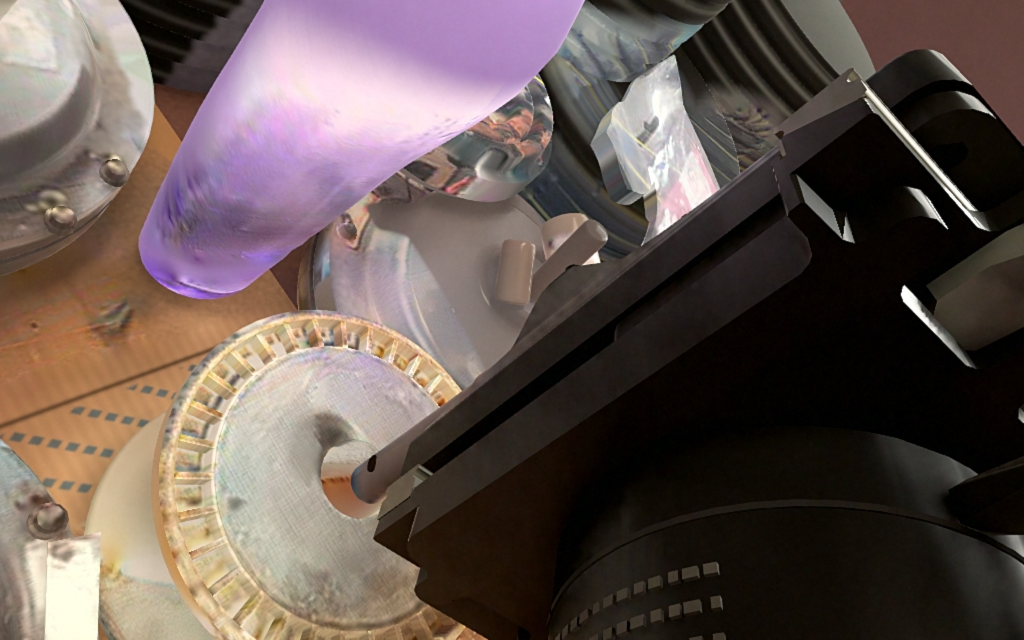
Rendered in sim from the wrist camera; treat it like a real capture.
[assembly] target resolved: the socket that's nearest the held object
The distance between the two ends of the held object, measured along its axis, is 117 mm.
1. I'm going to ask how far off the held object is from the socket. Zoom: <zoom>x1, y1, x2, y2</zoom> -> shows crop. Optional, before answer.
<zoom>280, 400, 450, 570</zoom>
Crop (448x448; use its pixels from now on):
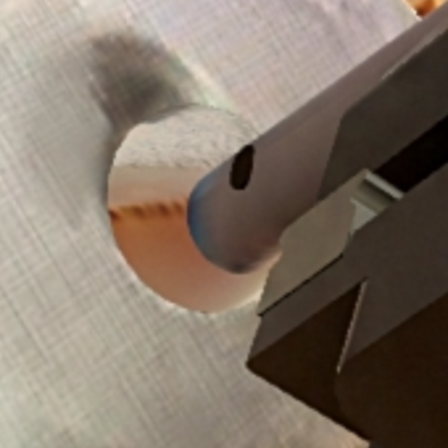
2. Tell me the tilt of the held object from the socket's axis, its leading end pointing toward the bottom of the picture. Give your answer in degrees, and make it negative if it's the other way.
4
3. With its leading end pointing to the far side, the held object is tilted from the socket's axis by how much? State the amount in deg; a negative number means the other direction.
-2
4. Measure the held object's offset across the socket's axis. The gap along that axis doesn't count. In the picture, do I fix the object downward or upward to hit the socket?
Fix it upward in the picture.
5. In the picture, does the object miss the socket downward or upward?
It misses downward in the picture.
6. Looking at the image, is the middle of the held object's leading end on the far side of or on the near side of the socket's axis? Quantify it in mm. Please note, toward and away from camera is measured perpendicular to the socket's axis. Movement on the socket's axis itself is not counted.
0.6 mm to the far side
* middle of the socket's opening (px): [204, 206]
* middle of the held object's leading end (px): [234, 222]
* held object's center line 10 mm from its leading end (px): [274, 194]
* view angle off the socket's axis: 34°
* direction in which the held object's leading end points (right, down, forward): [-0.62, 0.48, 0.61]
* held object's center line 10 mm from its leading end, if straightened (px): [275, 199]
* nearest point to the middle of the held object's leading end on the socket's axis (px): [217, 199]
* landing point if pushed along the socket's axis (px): [221, 229]
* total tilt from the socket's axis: 4°
